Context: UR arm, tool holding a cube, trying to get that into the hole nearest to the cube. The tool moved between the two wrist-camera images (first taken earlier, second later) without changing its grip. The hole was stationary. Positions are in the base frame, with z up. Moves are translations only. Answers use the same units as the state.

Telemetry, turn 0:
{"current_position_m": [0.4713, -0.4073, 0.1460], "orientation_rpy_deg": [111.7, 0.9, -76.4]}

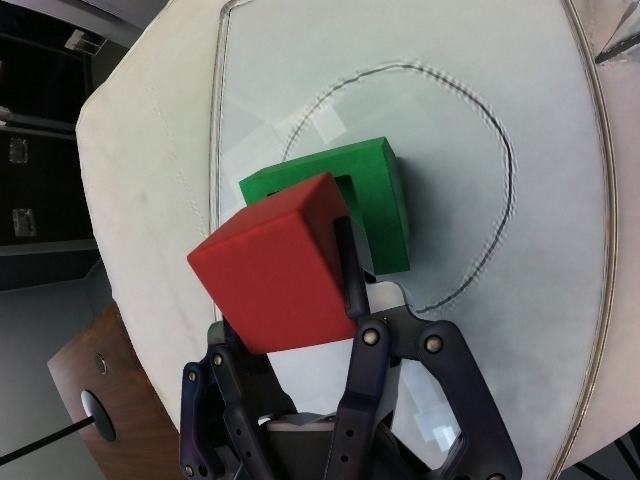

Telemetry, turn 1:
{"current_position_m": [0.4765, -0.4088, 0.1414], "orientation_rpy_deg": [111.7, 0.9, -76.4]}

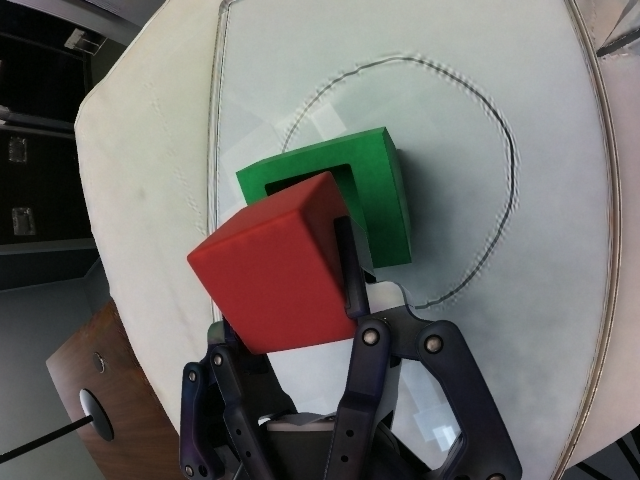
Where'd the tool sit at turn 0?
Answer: [0.4713, -0.4073, 0.1460]

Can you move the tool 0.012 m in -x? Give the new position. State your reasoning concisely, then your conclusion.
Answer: Now at [0.4765, -0.4088, 0.1414]
Move by [-0.0120, 0.0000, 0.0000]
x: 0.4765 - 0.0120 = 0.4645
y: -0.4088 + 0.0000 = -0.4088
z: 0.1414 + 0.0000 = 0.1414
Answer: [0.4645, -0.4088, 0.1414]
